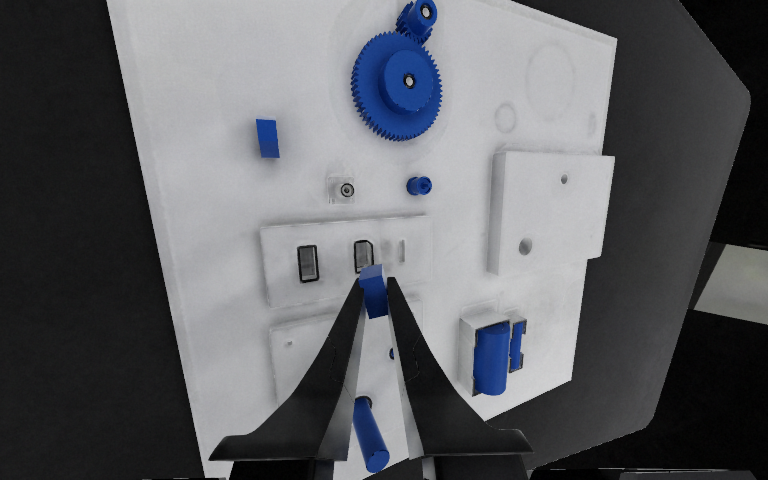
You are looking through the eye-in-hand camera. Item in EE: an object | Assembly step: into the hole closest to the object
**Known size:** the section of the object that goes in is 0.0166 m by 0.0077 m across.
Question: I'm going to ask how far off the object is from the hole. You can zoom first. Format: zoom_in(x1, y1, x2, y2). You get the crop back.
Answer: zoom_in(330, 230, 430, 330)
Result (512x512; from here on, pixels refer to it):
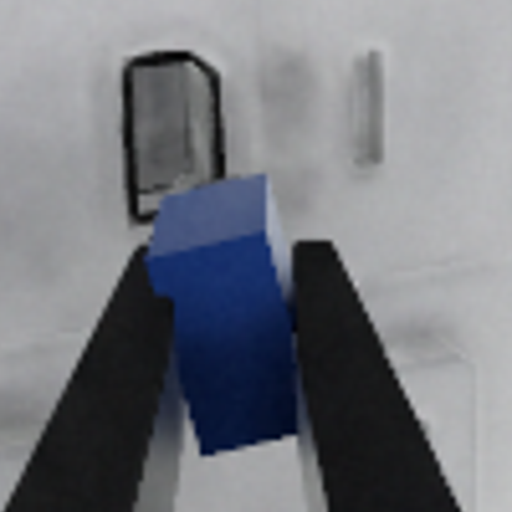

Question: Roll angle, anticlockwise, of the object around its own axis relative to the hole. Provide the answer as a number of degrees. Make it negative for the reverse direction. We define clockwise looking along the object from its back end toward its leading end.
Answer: +13

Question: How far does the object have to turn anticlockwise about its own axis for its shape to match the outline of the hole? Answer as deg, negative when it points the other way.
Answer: -13

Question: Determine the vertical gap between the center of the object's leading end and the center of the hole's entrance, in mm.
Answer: 26.5

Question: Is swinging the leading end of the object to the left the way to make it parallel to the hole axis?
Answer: Yes

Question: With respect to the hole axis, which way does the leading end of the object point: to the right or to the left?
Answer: Right

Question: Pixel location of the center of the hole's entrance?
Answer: [173, 137]

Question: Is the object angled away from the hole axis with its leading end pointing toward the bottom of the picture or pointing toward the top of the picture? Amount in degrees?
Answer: 2° up

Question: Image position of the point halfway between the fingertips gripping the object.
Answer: [228, 267]

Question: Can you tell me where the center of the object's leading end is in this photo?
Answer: [239, 244]

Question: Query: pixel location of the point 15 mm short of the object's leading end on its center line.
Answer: [236, 296]

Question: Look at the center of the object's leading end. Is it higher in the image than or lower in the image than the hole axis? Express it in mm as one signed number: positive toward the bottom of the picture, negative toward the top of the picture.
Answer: +6.4

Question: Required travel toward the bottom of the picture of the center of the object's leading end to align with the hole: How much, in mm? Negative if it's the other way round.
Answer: -6.4

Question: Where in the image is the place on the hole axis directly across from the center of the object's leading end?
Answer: [244, 190]

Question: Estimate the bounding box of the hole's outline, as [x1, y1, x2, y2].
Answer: [132, 62, 213, 212]

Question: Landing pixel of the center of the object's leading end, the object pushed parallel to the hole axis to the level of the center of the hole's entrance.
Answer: [170, 184]
